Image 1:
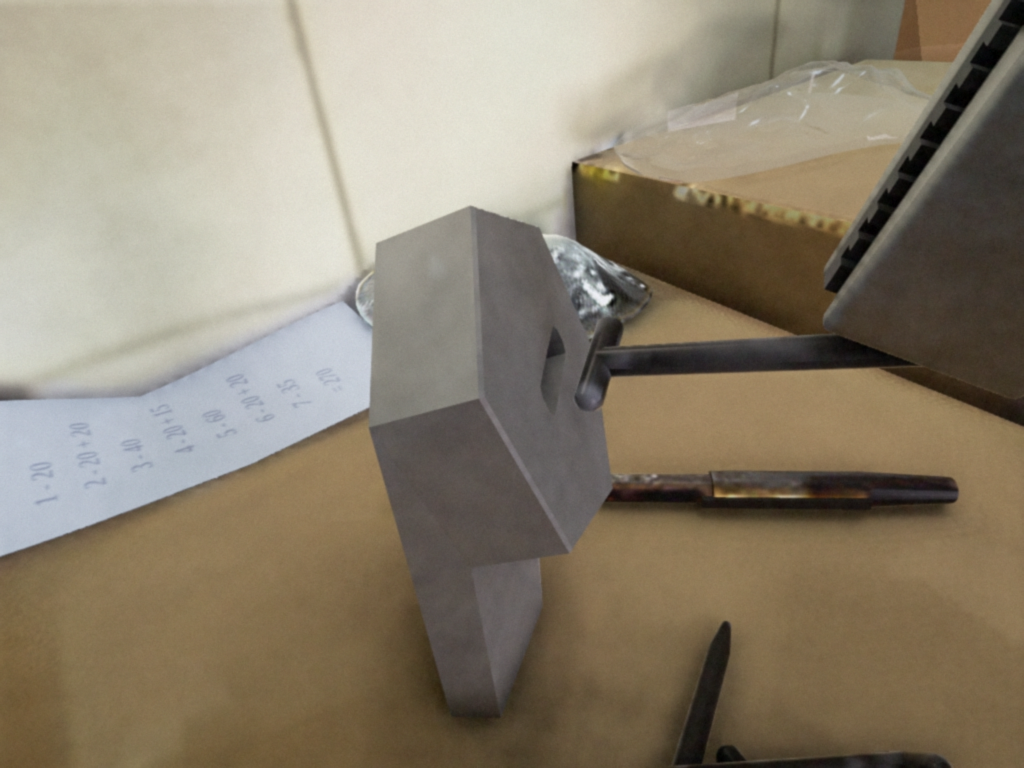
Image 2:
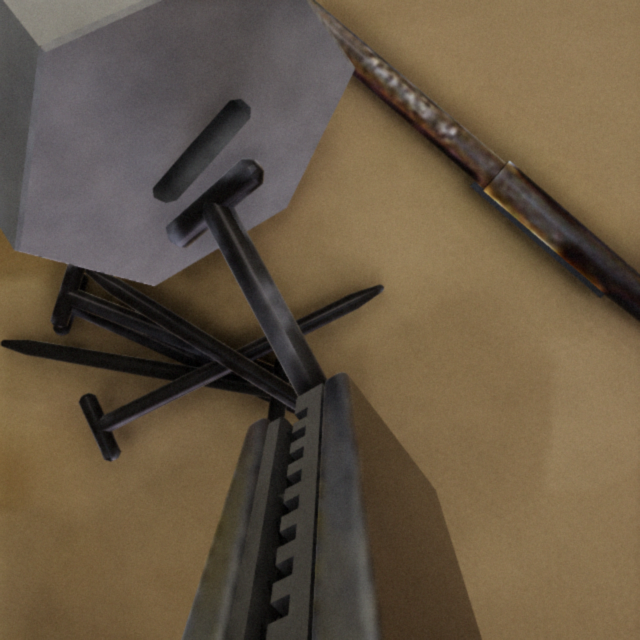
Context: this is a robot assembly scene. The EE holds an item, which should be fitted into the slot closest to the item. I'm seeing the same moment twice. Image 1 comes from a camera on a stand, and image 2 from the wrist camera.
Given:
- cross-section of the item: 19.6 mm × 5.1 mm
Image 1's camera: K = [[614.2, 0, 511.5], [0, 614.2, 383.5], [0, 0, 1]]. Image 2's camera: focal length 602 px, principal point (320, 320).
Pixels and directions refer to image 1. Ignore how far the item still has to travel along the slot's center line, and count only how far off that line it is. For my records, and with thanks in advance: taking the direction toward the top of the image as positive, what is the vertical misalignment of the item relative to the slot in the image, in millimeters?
-1 mm
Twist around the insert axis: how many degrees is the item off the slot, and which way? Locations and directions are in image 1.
9.3°, counterclockwise
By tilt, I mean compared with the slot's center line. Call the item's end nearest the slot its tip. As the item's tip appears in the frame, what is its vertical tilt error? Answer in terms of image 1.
Tip tilted up
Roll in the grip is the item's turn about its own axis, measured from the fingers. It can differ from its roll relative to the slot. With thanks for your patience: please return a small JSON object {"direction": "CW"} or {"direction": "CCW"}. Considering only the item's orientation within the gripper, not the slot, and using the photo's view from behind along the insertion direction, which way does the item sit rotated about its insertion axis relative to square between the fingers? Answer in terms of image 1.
{"direction": "CCW"}
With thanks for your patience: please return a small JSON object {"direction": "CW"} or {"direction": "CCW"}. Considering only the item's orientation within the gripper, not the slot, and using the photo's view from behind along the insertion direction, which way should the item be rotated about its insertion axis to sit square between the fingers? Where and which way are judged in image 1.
{"direction": "CW"}
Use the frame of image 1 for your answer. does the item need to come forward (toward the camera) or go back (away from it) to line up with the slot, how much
back, 3 mm
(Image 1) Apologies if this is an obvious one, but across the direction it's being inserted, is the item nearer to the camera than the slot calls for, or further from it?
nearer
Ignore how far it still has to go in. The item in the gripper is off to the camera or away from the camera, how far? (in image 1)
To the camera, 3 mm.
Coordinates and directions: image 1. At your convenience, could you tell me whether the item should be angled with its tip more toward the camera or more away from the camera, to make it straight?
Toward
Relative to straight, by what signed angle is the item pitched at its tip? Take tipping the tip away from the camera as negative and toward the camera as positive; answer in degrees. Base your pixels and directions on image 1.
-7.3°
